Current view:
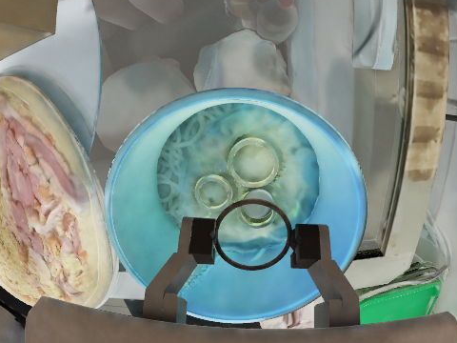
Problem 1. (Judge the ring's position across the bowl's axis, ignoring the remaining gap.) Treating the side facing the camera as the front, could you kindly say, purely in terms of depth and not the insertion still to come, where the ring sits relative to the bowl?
In front of it
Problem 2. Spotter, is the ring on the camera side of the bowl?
Yes
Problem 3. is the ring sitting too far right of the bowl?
yes
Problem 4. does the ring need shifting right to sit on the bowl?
no
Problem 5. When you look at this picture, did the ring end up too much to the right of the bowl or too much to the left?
right
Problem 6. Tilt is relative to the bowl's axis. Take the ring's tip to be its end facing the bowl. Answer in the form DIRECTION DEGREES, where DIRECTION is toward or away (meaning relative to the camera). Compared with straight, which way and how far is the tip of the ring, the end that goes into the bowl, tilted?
away 6.8
